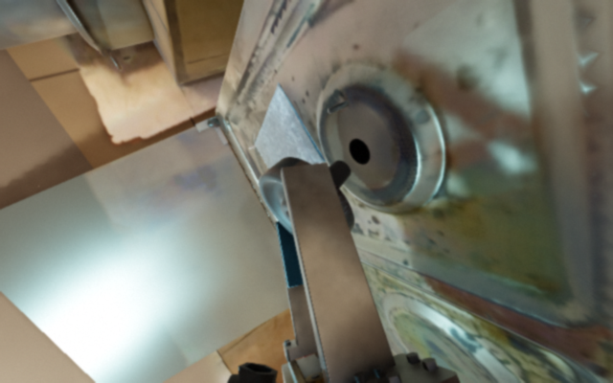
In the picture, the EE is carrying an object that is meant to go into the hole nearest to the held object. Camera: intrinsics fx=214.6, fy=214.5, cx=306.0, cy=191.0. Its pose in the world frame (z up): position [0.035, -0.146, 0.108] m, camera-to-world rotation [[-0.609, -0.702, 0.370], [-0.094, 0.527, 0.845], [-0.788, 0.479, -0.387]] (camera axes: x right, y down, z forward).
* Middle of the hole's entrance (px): [359, 151]
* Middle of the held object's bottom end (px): [342, 168]
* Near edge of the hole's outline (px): [367, 146]
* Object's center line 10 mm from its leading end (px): [334, 176]
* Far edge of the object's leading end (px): [337, 171]
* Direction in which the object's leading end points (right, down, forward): [0.64, -0.62, 0.45]
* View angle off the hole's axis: 50 degrees
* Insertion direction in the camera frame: [0.79, -0.48, 0.39]
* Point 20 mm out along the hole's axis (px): [340, 162]
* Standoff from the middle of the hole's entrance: 22.0 mm
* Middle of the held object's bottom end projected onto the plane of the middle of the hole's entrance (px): [363, 155]
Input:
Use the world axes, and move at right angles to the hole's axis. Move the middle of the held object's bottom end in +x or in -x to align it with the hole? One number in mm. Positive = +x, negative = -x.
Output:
+4.9
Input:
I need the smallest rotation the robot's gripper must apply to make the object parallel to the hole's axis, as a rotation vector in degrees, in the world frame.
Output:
[1, 12, 0]
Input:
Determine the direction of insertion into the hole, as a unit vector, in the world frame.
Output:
[0.00, 0.00, -1.00]
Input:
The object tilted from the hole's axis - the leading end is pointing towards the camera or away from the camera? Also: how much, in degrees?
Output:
Away, 5 degrees
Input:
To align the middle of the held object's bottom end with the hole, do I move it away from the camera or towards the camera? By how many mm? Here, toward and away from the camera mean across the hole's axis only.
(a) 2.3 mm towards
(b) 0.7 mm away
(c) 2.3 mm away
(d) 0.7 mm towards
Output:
c
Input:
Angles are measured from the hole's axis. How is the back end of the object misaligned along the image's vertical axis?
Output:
Tilted down
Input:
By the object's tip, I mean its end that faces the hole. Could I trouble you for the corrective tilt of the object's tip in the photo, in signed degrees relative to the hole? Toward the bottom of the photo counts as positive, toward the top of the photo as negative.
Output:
+11°
